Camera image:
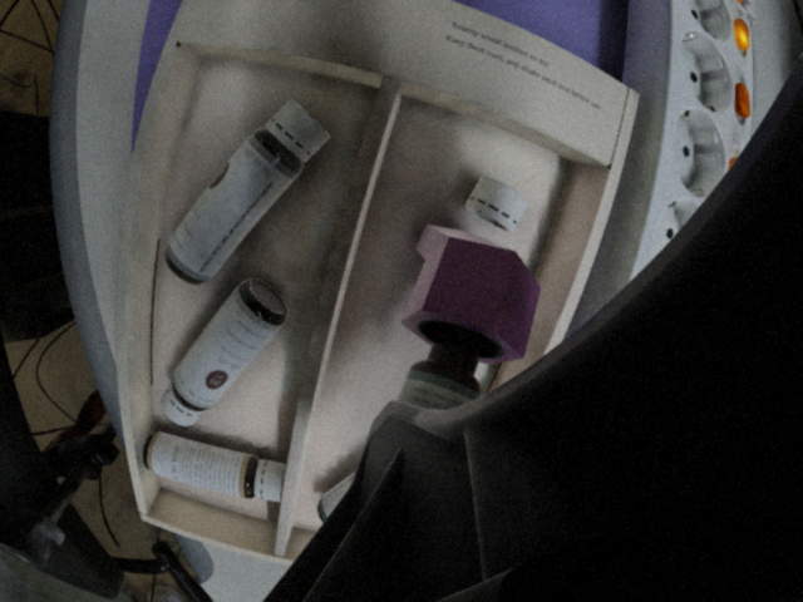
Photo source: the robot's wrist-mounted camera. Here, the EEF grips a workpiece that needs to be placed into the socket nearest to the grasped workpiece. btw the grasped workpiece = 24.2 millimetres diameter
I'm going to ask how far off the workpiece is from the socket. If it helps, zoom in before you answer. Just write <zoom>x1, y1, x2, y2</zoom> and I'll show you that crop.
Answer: <zoom>390, 300, 530, 440</zoom>
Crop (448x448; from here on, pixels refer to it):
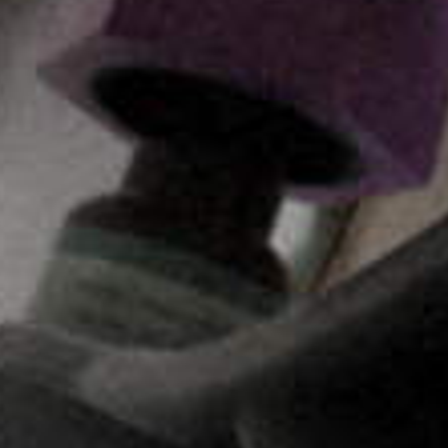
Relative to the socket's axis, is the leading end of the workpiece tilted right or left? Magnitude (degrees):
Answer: Right, 1°
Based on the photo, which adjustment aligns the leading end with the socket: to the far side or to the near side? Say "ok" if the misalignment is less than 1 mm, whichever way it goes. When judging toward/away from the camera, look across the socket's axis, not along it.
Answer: Near side
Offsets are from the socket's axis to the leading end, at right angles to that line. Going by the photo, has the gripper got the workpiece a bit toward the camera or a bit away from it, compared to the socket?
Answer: A bit away from the camera, 6 mm.
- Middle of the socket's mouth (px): (225, 131)
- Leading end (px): (208, 173)
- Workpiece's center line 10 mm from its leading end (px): (175, 265)
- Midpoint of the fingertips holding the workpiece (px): (86, 396)
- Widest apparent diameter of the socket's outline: 265 px
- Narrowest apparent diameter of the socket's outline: 79 px
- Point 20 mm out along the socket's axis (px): (156, 327)
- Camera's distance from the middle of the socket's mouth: 11.3 cm
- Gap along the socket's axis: 3 mm
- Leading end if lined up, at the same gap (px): (215, 158)
